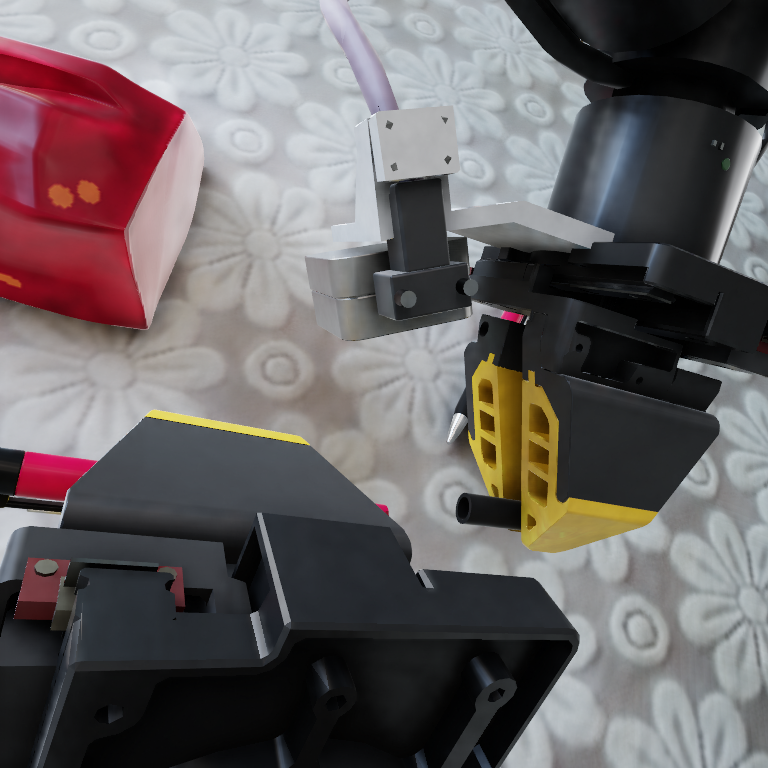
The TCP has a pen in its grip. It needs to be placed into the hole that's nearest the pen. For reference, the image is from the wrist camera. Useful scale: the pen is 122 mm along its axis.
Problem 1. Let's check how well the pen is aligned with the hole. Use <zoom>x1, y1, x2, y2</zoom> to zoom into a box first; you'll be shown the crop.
<zoom>340, 430, 490, 580</zoom>
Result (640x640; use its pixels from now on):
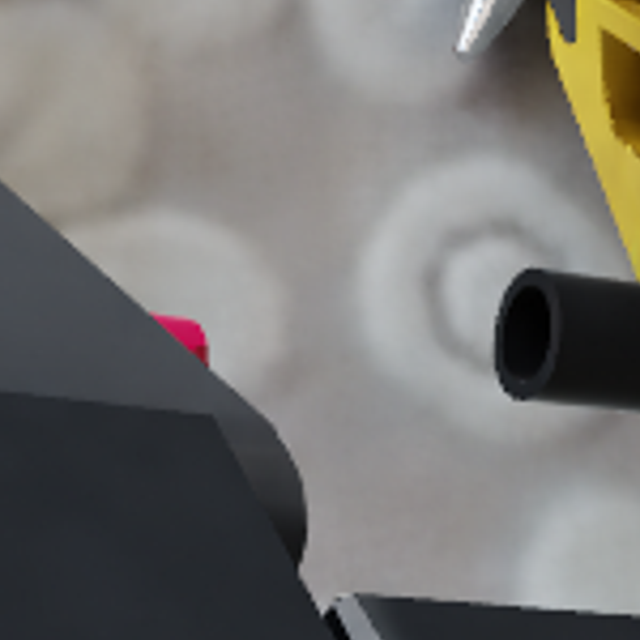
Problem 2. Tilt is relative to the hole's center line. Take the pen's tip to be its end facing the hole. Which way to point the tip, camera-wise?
Toward the camera.
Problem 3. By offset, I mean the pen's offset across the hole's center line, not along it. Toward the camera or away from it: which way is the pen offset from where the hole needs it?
Toward
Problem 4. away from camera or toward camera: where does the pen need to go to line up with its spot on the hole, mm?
away from camera, 3 mm
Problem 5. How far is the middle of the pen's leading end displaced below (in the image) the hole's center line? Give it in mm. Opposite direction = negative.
6
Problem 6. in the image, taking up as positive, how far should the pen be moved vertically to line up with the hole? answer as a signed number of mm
+6 mm
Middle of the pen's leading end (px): (182, 370)
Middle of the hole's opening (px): (525, 333)
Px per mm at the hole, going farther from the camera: 6.5
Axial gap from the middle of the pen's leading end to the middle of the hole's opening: 30 mm
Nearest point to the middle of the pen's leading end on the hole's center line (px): (174, 288)
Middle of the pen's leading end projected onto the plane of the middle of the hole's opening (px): (540, 412)
